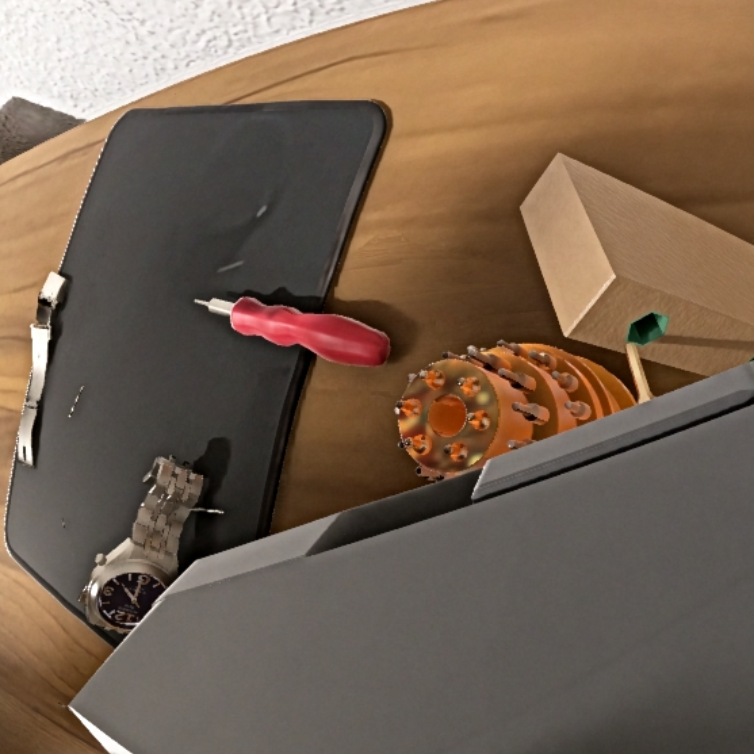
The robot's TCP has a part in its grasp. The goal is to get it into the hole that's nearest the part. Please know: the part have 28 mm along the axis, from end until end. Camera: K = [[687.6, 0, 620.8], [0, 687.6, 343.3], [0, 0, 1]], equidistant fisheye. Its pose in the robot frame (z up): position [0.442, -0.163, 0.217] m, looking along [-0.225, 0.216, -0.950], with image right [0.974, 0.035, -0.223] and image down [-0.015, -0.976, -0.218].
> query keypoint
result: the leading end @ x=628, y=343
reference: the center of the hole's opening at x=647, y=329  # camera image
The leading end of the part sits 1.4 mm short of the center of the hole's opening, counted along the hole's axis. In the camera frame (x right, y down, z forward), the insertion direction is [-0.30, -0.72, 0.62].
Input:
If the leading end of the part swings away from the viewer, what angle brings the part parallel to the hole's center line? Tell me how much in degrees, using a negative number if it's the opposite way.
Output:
20

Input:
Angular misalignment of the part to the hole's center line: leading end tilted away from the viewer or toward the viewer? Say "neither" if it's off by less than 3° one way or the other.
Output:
toward

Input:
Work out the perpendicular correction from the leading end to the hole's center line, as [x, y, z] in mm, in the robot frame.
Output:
[3.6, 1.5, -0.7]

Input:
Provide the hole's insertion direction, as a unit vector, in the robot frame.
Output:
[-0.43, 0.83, -0.37]
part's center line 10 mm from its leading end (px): x=645, y=397
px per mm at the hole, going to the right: 5.8
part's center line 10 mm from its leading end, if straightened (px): x=647, y=387
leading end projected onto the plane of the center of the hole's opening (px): x=626, y=337
